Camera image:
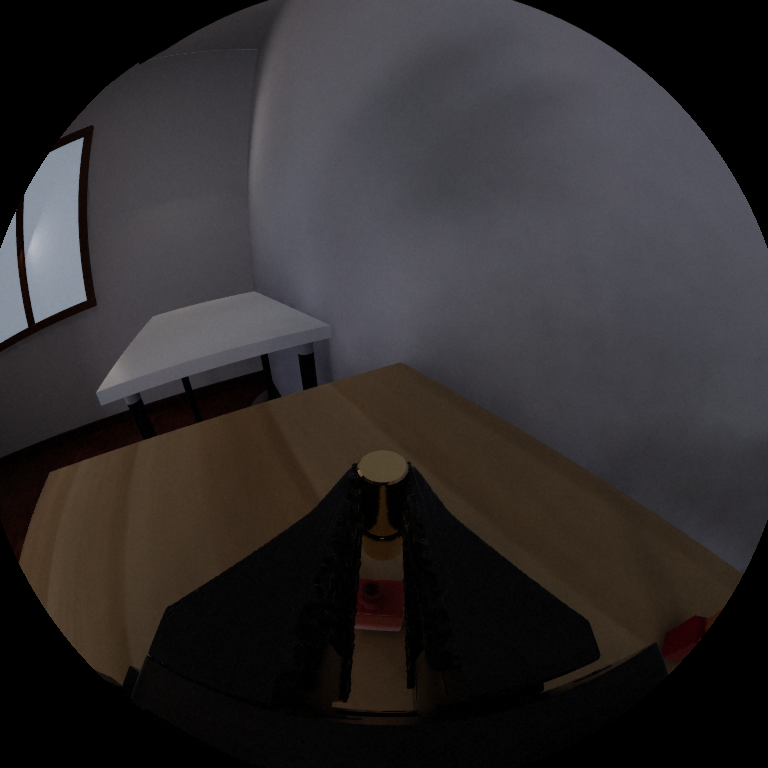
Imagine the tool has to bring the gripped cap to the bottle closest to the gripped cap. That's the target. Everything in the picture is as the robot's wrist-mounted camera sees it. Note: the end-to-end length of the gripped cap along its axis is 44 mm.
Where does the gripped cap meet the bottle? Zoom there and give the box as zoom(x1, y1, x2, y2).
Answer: zoom(310, 470, 460, 620)
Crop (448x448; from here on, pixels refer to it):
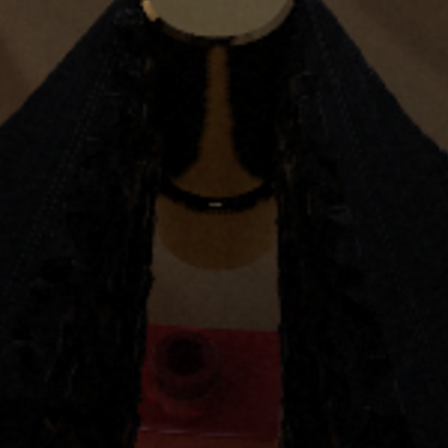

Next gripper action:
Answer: Move the gripped cap 6.1 mm left and 8.6 mm toward the camera. Then guide it straight on.
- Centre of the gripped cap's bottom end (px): [219, 216]
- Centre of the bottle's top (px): [184, 357]
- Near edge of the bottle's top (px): [186, 385]
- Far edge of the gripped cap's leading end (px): [215, 165]
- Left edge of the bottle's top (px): [151, 358]
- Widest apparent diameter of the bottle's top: 65 px
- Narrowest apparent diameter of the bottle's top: 56 px
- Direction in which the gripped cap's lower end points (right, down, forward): [0.00, 0.89, 0.45]
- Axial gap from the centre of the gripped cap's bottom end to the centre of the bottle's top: 32.6 mm
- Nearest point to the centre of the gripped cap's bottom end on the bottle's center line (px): [175, 273]
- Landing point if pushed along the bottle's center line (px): [220, 309]
